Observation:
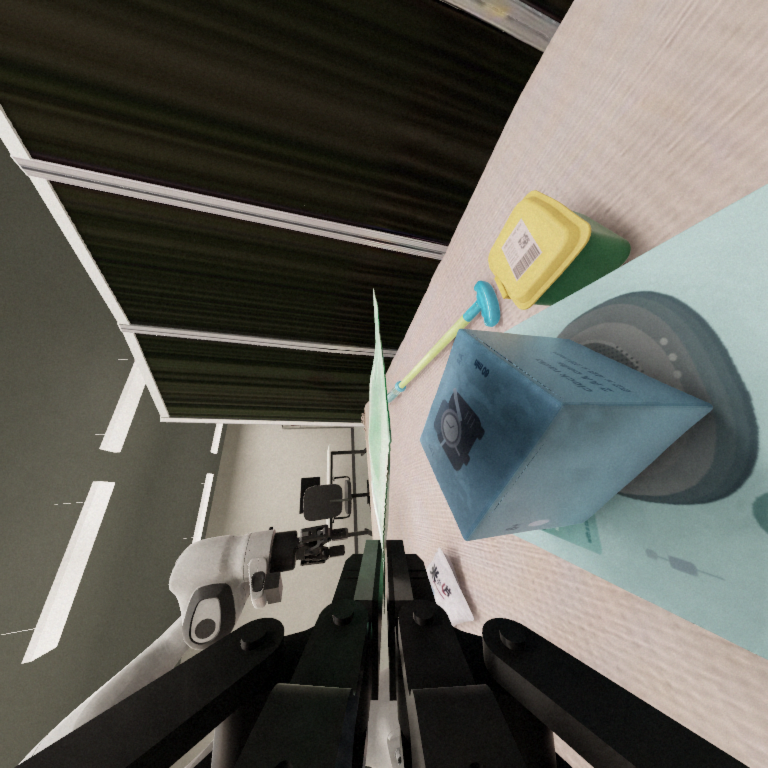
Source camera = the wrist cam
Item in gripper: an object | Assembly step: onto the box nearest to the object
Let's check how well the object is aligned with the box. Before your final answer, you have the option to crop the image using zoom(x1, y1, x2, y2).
zoom(300, 200, 740, 640)
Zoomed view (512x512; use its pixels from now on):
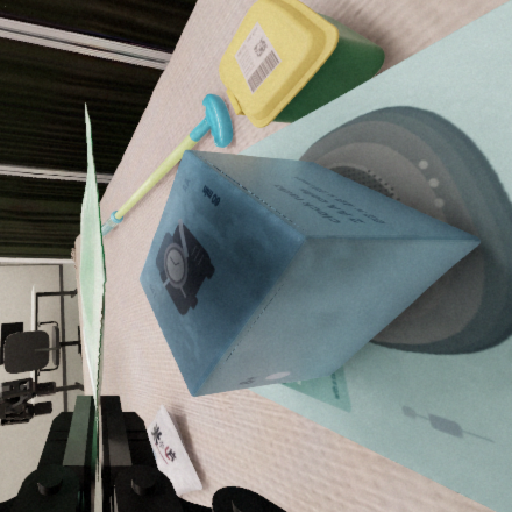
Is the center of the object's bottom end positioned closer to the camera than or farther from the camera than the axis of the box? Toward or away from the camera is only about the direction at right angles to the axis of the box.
closer
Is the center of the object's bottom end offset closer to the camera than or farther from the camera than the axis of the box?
closer
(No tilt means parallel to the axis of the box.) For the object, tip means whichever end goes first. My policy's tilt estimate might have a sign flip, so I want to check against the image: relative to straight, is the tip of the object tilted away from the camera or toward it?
The tip is tilted toward the camera.
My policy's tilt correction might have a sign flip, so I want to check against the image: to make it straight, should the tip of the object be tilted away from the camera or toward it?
The tip should be tilted away from the camera.
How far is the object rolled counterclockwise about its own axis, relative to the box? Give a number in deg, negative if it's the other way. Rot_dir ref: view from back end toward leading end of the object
-1
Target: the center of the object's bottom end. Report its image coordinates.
(100, 279)
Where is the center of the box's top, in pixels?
(186, 268)
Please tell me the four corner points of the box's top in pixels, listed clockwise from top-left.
(183, 147), (304, 240), (190, 399), (137, 279)
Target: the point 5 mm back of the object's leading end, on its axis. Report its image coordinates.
(87, 279)
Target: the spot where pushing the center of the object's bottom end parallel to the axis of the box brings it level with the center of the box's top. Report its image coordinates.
(198, 275)
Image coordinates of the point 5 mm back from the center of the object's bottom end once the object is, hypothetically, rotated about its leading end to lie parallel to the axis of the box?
(87, 279)
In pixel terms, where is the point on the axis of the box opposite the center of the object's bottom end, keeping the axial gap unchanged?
(94, 270)
